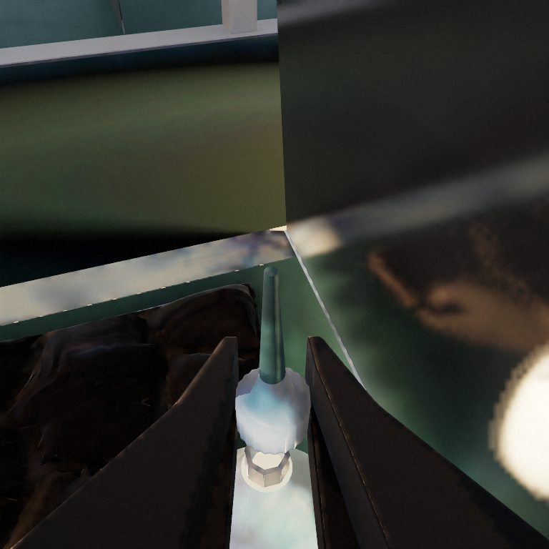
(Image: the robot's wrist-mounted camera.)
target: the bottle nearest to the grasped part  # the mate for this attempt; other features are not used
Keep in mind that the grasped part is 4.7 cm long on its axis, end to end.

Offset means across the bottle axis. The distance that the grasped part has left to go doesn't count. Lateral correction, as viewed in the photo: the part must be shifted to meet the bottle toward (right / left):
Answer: Left
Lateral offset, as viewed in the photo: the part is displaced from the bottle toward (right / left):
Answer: Right
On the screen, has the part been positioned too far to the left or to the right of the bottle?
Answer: It has been positioned too far to the right.
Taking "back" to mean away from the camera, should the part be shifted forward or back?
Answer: back
